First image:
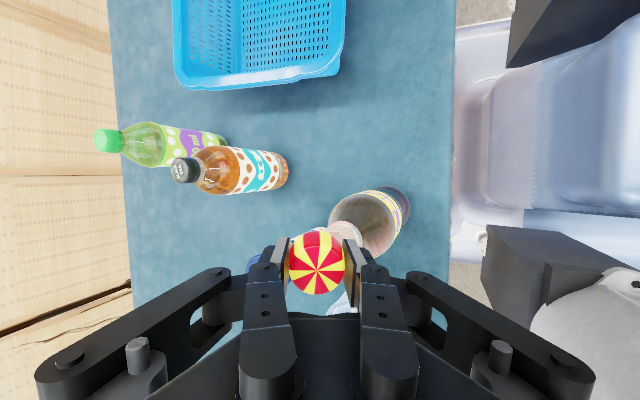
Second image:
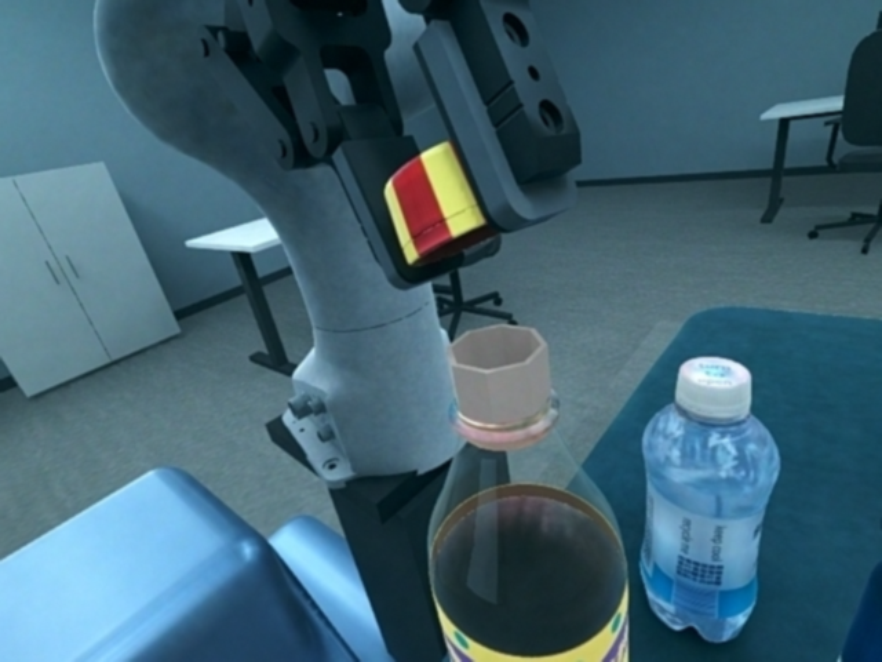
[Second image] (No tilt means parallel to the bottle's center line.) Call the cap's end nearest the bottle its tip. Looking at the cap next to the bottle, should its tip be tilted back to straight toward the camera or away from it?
Its tip should be tilted back away from the camera.
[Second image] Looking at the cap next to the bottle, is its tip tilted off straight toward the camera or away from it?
Its tip is tilted off toward the camera.
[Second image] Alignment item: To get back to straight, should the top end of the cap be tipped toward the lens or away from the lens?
The top end should be tipped 21° toward the lens.
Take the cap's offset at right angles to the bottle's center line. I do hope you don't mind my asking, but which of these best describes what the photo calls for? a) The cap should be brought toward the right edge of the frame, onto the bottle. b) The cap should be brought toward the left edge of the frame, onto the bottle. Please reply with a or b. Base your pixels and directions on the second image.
a
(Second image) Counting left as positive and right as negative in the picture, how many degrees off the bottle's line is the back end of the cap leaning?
15°
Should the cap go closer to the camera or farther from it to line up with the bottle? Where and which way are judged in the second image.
Farther
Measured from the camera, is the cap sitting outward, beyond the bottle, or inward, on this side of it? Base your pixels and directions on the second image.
Inward
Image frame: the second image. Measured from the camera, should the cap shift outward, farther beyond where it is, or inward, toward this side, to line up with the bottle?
Outward
